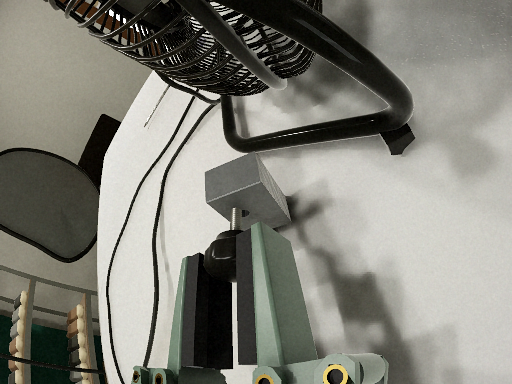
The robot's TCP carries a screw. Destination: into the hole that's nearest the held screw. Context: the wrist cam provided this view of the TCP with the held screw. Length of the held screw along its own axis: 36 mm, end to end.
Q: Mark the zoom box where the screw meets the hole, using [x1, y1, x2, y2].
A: [180, 180, 290, 290]
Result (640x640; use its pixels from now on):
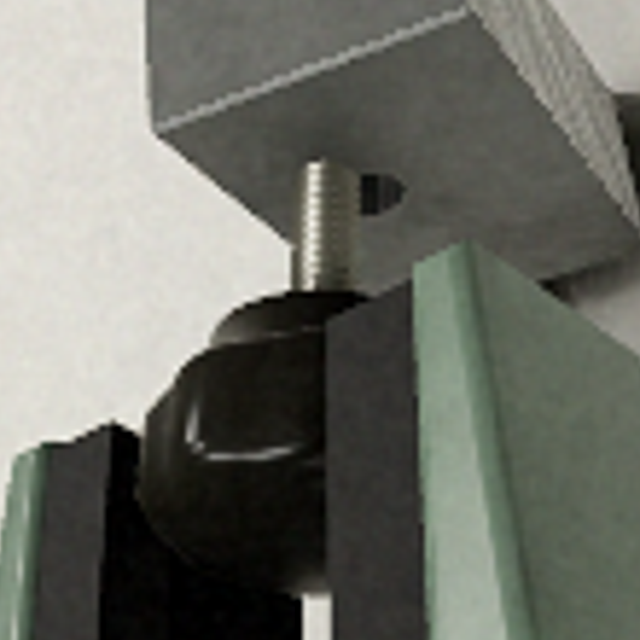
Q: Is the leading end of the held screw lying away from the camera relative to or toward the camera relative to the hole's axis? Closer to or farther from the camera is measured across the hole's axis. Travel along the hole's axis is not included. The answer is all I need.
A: Toward
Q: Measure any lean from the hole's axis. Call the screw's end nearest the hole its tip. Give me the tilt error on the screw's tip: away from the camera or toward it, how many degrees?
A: Away from the camera, 8°
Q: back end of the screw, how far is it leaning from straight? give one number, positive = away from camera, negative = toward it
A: -8°
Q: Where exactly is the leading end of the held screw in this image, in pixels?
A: [326, 182]
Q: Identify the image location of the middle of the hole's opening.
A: [363, 196]
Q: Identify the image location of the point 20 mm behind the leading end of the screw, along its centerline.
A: [321, 382]
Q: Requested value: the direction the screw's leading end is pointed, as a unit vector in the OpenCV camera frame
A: [-0.03, -0.73, 0.68]
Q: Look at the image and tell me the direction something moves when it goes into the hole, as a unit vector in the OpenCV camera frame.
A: [-0.14, -0.81, 0.56]
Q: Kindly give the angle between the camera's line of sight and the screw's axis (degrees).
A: 51
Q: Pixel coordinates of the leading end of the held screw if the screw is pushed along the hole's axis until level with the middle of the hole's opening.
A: [324, 166]
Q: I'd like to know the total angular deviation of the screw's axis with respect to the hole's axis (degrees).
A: 11
